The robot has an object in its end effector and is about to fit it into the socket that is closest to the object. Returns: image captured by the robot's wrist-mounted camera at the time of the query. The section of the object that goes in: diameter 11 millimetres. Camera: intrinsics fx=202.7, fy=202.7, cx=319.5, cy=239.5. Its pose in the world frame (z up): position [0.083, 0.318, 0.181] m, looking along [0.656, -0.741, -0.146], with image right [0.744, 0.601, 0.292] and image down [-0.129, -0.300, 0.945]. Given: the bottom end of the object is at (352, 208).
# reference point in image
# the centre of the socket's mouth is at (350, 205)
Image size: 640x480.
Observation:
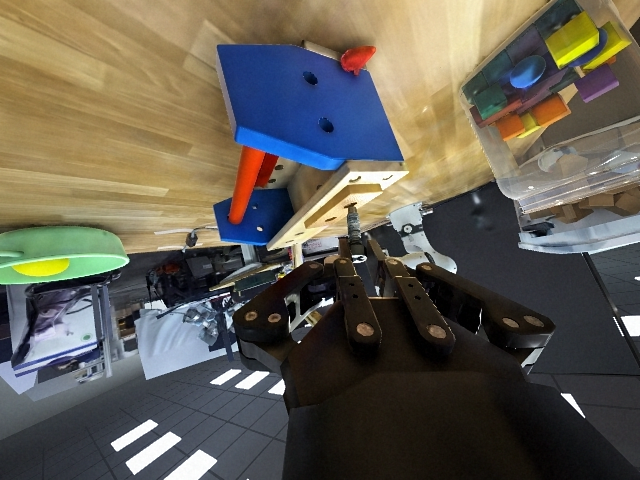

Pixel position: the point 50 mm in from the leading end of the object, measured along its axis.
(356, 258)

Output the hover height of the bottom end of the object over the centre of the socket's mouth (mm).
3 mm

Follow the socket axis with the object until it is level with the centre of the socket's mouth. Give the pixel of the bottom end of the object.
(351, 205)

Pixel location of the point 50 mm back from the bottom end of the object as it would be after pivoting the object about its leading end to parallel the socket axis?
(369, 258)

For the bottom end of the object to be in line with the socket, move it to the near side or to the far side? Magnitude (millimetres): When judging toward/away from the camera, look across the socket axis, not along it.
Hard to tell from this view: somewhere between 5 mm to the near side and 11 mm to the far side. A closer look or another angle would help.

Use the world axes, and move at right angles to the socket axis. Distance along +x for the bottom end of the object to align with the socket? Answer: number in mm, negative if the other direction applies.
-1

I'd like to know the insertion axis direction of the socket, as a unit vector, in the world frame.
[0.00, 0.00, -1.00]

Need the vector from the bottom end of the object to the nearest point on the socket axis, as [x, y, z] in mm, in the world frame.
[-0.6, -0.3, 0.0]

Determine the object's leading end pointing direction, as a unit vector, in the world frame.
[0.39, -0.05, -0.92]

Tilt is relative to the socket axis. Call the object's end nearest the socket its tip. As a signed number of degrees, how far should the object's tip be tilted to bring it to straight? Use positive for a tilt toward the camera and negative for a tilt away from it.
+20°

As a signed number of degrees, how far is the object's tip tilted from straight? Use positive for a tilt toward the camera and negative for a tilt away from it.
-20°

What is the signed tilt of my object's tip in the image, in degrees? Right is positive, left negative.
11°

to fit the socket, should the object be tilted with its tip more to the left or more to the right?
left
